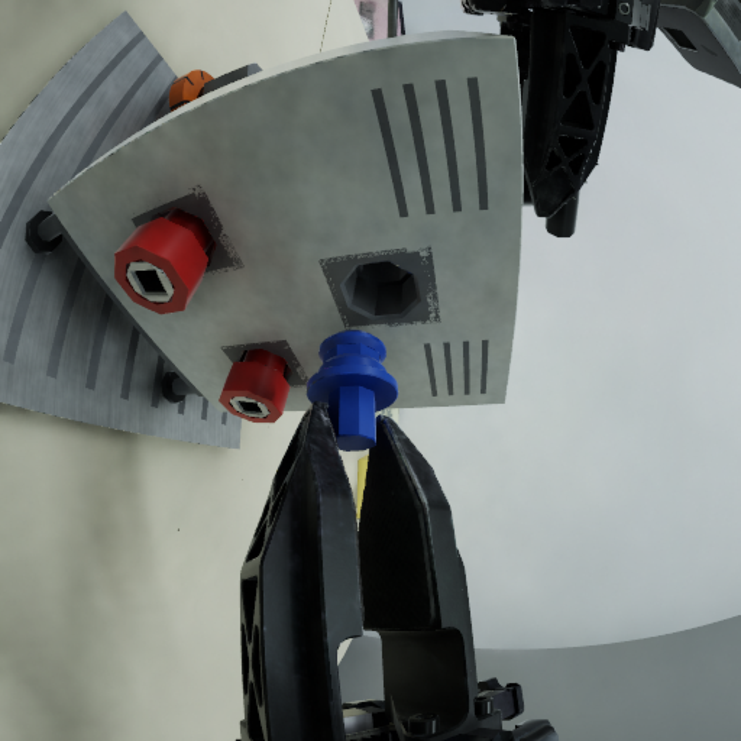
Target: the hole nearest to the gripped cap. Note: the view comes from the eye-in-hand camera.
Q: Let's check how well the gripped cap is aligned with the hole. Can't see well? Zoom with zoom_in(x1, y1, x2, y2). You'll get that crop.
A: zoom_in(240, 220, 560, 540)
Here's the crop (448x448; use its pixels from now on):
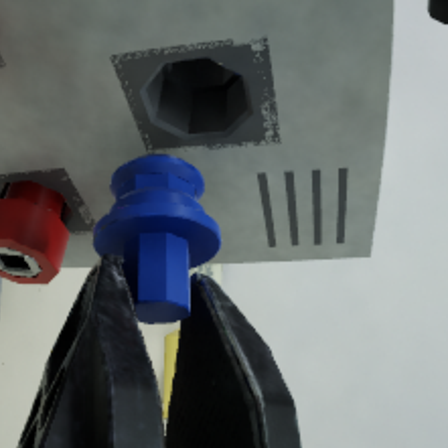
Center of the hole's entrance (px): (197, 100)
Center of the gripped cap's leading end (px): (157, 176)
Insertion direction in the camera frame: [0.10, -0.80, 0.59]
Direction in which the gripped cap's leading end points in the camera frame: [-0.02, -0.85, 0.52]
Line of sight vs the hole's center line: 41°
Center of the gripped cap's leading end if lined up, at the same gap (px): (192, 141)
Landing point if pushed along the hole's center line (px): (164, 136)
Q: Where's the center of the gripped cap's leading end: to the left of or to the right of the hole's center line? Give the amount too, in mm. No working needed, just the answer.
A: 5.5 mm left
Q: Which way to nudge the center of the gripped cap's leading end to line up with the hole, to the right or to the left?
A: Right
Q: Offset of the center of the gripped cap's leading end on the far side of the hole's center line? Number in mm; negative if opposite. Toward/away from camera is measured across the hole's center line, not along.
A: 11.1
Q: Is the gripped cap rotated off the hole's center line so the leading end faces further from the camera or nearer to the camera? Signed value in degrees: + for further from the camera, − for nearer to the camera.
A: -4
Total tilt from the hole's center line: 8°
